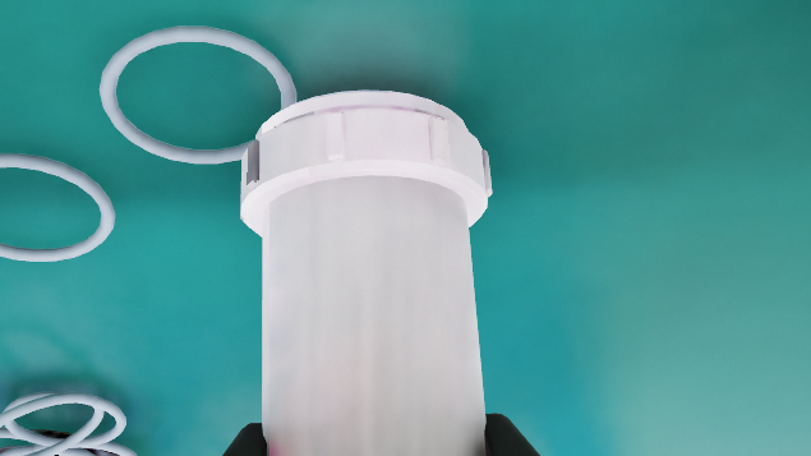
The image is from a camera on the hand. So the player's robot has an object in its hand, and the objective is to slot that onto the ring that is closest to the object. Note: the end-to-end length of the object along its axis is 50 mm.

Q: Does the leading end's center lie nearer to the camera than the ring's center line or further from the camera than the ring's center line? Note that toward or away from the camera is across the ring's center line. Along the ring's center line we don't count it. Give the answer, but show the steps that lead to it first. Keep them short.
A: Leading end at [361, 138], ring at [199, 104]
Gap along the axis ≈ 4.6 mm
Pushed straight on, it lands at [360, 111]
Its miss has a component of 4.6 px further from the camera
Scale that way ≈ 5.39 px/mm
Offset = 4.6 / 5.39 = 0.9 mm
So: Further

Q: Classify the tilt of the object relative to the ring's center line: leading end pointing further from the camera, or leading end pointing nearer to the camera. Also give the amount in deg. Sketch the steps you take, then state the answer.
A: If it were straight, the object would be seen about 49° from end-on
It's seen about 64° from end-on
Its back end leans 64 - 49 = 15° further from the camera, so its leading end points nearer to the camera
So: 15 degrees nearer

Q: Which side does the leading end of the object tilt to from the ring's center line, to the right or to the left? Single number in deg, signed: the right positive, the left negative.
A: -1

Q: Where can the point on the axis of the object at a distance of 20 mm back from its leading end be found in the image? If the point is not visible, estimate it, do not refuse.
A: [368, 292]

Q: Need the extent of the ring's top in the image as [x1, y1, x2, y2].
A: [99, 32, 296, 166]

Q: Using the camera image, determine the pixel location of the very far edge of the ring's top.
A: [204, 166]

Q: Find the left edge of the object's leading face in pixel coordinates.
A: [254, 138]

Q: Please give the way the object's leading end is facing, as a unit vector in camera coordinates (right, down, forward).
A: [-0.05, -0.92, 0.40]
